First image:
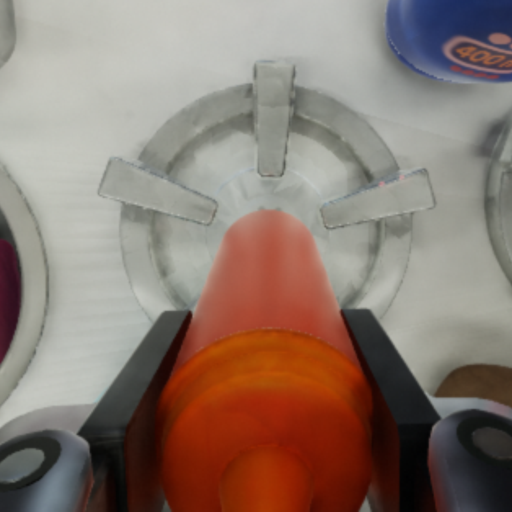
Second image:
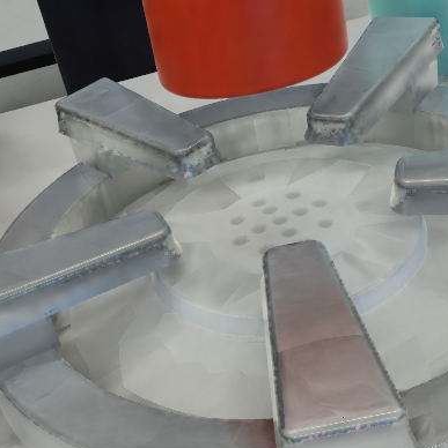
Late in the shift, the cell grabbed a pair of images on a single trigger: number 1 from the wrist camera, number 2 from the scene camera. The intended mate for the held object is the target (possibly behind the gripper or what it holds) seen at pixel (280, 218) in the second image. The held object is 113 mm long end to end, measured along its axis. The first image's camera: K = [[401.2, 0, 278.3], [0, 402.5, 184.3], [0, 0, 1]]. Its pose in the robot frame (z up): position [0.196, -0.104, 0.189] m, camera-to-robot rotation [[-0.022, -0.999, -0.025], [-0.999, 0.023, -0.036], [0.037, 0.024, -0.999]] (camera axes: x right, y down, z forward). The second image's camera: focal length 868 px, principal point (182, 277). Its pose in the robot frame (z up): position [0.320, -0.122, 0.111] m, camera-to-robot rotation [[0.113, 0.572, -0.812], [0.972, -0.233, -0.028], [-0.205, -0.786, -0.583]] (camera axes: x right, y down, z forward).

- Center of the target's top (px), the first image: (267, 231)
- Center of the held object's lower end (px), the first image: (268, 257)
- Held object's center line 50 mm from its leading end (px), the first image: (267, 323)
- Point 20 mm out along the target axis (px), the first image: (268, 238)
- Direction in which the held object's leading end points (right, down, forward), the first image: [-0.02, -0.13, 0.99]
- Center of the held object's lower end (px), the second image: (253, 66)
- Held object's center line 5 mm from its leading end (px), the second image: (249, 40)
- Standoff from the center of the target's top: 31.4 mm
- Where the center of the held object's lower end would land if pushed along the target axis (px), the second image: (277, 205)
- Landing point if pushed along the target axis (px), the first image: (267, 242)

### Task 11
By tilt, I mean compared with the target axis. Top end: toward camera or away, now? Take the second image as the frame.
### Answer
away

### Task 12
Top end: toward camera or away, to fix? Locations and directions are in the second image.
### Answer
toward

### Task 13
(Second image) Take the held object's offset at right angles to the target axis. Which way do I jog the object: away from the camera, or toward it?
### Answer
toward

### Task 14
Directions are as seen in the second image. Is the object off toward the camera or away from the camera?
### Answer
away from the camera
